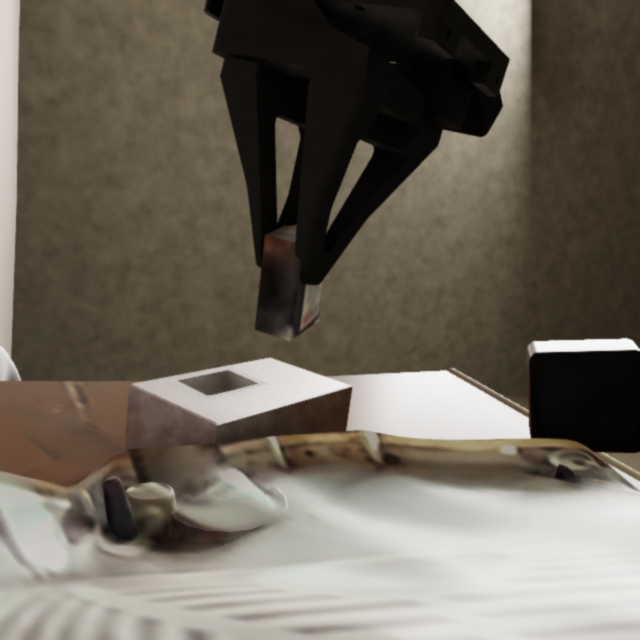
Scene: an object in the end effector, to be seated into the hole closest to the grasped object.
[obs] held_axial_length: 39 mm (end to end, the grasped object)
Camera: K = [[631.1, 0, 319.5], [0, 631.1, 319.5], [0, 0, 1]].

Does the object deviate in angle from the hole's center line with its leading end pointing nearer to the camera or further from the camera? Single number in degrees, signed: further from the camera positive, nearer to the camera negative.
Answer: 11
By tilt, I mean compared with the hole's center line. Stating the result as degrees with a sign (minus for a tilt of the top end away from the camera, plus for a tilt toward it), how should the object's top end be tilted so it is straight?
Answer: -11°
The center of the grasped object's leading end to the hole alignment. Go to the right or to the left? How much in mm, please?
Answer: 26 mm left
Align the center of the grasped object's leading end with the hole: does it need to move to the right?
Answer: no
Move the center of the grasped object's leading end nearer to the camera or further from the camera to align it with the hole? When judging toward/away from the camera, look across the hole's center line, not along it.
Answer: further
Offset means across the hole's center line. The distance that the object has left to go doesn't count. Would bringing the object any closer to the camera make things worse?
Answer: Yes
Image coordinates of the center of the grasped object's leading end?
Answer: (287, 324)
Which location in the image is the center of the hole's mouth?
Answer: (219, 382)
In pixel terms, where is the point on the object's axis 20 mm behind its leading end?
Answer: (290, 279)
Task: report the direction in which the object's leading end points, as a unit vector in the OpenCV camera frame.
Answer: [-0.07, 0.92, 0.39]
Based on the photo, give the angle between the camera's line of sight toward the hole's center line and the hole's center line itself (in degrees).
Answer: 72
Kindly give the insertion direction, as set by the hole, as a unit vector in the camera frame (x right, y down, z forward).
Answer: [-0.13, 0.97, 0.20]
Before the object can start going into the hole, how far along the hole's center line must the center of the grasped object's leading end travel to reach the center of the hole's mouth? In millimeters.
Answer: 29 mm
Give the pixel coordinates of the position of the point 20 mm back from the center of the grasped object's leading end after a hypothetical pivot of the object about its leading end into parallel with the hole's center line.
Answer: (293, 277)
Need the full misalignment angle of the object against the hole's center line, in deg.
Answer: 12
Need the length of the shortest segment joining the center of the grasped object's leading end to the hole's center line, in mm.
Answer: 26
